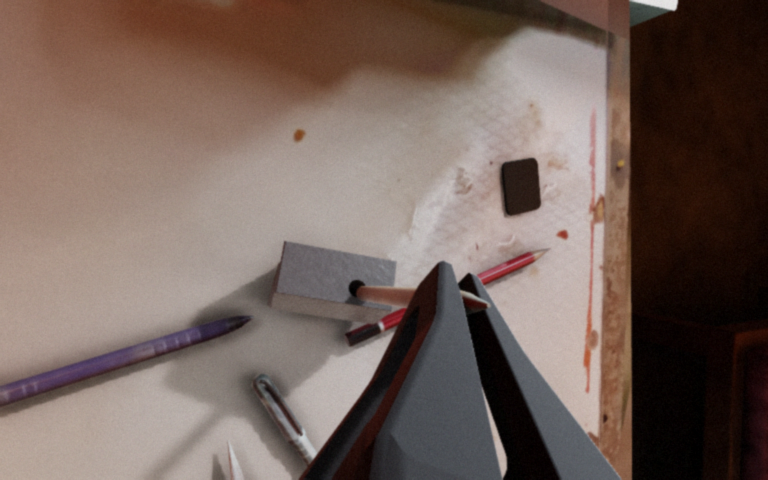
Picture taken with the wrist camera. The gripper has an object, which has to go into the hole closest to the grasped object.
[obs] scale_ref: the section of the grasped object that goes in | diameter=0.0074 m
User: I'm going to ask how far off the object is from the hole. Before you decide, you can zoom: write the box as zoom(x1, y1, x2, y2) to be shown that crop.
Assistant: zoom(310, 240, 410, 340)
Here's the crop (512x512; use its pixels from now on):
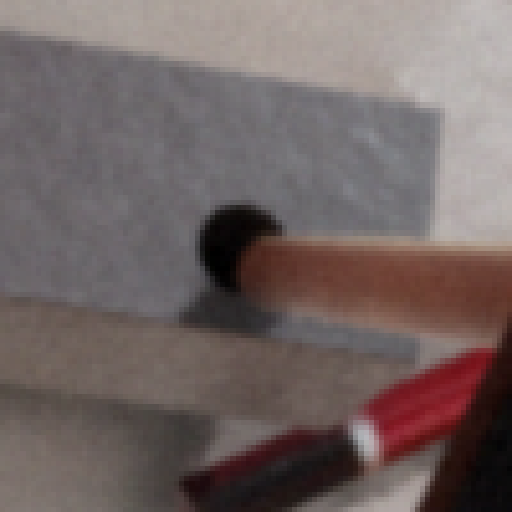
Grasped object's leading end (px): [270, 272]
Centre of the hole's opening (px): [242, 248]
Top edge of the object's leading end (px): [273, 234]
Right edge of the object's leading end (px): [307, 275]
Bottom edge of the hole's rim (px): [241, 293]
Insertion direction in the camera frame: [-0.25, 0.33, 0.91]
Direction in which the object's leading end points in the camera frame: [-0.26, 0.08, 0.96]
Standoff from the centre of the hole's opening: 1.2 mm
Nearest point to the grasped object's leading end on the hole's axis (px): [245, 245]
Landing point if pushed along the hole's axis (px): [268, 275]
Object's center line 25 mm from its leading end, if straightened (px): [331, 208]
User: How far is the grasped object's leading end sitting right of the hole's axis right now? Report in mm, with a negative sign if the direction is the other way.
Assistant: 2.6
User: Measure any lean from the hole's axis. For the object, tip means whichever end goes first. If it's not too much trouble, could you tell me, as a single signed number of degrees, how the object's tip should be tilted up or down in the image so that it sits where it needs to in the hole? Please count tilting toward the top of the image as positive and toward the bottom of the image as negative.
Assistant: -14°
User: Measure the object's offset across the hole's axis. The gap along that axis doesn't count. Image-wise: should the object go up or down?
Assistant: Up
